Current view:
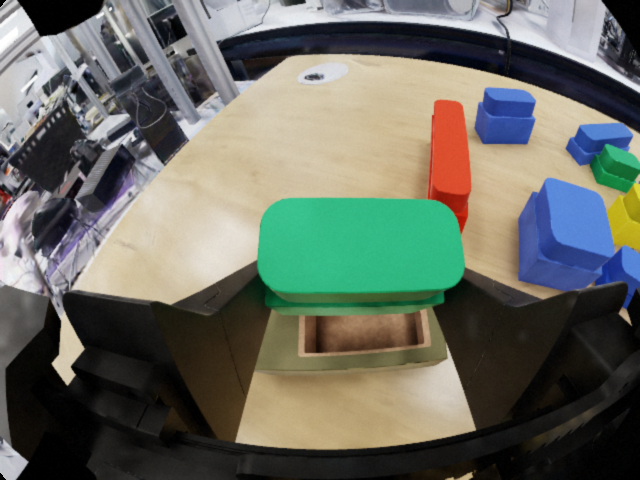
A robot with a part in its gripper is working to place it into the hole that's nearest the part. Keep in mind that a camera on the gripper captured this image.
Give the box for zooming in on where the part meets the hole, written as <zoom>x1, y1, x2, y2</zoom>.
<zoom>210, 180, 440, 410</zoom>
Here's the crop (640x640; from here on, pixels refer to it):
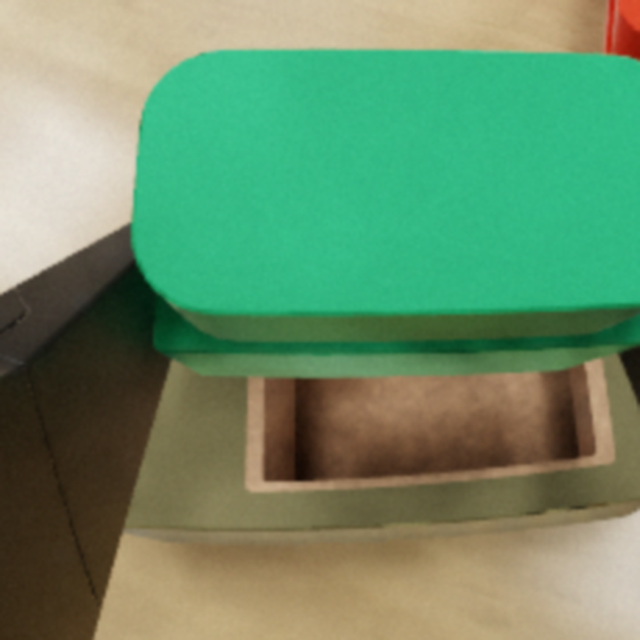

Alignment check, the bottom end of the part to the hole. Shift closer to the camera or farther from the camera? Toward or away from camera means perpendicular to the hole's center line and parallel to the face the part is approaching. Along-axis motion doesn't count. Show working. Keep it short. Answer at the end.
Lower end at [384, 286], hole at [422, 388]
Gap along the axis ≈ 33.2 mm
Pushed straight in, it lands at [405, 345]
Its miss has a component of 46.2 px farther from the camera
Scale that way ≈ 4.5 px/mm
Offset = 46.2 / 4.5 = 10.3 mm
=> closer

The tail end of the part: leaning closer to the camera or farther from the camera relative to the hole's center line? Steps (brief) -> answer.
Lower end at [384, 286]
50 mm back along its center line: [423, 198]
If it were straight, that would be at [324, 120]
The difference has a component of 95.2 px closer to the camera
At about 7.44 px/mm, that's 95.2 / 7.44 = 12.8 mm
Its tail end leans asin(12.8 / 50) = 15° that way, so its lower end points farther from the camera
=> closer

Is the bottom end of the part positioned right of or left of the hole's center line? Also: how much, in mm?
0.6 mm left

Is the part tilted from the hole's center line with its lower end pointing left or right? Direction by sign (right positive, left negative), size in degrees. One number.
-8

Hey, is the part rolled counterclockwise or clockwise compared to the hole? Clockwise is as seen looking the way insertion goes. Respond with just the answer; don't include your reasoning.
clockwise

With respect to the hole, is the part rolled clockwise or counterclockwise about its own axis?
clockwise
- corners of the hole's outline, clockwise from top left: [265, 321], [573, 289], [597, 455], [262, 482]
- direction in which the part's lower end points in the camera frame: [0.01, 0.34, 0.94]
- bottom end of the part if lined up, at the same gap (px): [405, 338]
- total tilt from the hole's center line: 17°
